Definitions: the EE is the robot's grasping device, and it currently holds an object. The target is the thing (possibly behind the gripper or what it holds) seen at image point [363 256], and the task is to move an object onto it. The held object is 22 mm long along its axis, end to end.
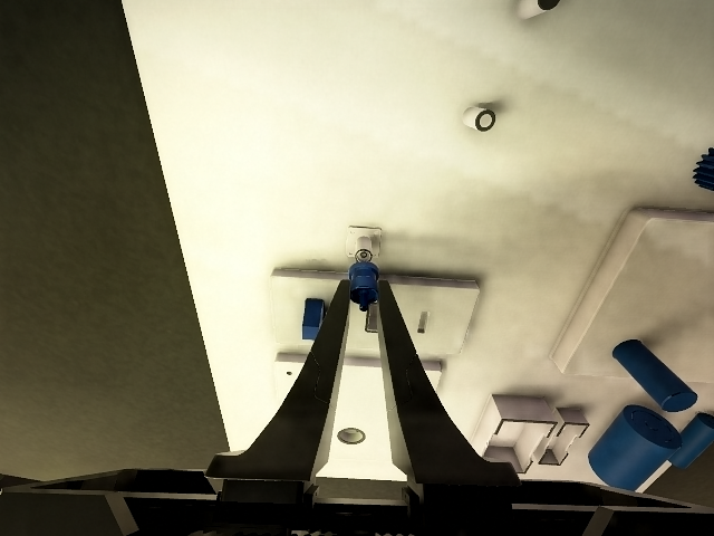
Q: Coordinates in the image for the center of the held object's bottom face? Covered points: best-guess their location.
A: (363, 271)

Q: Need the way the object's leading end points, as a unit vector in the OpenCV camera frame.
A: [0.01, -0.72, 0.69]

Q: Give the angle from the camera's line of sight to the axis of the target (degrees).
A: 28

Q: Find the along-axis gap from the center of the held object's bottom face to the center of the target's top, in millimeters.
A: 10

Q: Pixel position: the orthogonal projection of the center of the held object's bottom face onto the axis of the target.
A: (363, 267)

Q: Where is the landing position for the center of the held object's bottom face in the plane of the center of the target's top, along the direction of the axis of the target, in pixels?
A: (363, 260)

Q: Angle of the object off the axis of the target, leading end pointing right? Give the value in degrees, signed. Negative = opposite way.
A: 0

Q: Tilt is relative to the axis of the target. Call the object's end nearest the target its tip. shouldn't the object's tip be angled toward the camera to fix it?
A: no

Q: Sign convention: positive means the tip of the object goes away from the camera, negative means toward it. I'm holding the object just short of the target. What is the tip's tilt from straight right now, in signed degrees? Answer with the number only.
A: -16

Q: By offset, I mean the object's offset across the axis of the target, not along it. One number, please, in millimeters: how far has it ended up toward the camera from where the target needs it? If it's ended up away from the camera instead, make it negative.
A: -2 mm

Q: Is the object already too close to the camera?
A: No
